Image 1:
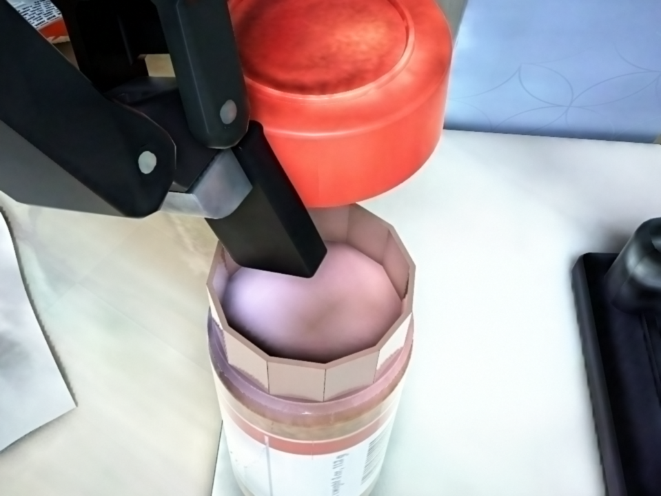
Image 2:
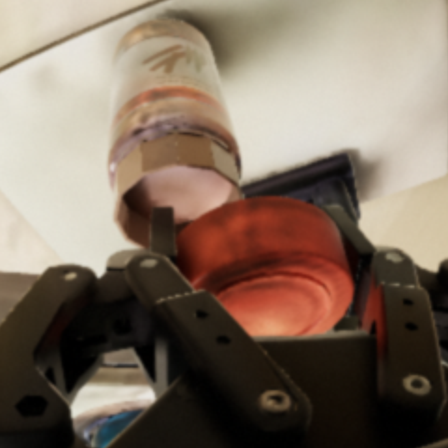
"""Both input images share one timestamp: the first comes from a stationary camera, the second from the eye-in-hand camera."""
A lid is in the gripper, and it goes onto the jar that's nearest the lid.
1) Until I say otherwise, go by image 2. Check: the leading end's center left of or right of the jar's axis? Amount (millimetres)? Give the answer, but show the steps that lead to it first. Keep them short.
Leading end at (255, 260), jar at (180, 213)
Gap along the axis ≈ 30.8 mm
Pushed straight on, it lands at (239, 192)
Its miss has a component of 62.0 px right
Scale that way ≈ 2.79 px/mm
Offset = 62.0 / 2.79 = 22.2 mm
Final answer: right, 22.2 mm
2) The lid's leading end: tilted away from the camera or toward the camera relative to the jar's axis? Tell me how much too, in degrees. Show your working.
If it were straight, the lid would be seen about 53° from end-on
It's seen about 52° from end-on
Its back end leans 53 - 52 = 1° toward the camera, so its leading end points away from the camera
Final answer: away, 1 degree
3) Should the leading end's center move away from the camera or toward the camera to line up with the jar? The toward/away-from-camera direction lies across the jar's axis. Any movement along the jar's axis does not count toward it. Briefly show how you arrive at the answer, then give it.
Image 2: leading end at (255, 260), jar at (180, 213)
Image 1: leading end at (316, 107), jar at (312, 274)
Let g be the gap along the axis, d the offset away from image 2's camera, and s the offset to the right in image 2
s ≈ 22.2 mm
In image 2 it looks 17.1 mm out along the axis: 0.73 g + 0.68 d - 0.06 s = 17.1
In image 1 it looks -0.3 mm across the axis (right is positive): 0.97 d + 0.24 s = -0.3
Solving: g = 30.7 mm, d = -5.8 mm
Final answer: away
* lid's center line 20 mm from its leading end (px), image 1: (314, 32)
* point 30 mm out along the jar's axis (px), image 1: (315, 191)
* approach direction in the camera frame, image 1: [-0.04, 0.58, 0.81]
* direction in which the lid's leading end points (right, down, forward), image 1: [0.00, 0.57, 0.82]
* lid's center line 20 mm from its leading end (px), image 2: (265, 313)
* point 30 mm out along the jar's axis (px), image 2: (187, 280)
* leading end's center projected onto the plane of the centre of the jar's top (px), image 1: (313, 198)
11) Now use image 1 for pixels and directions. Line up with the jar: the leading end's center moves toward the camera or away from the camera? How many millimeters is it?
toward, 23.0 mm
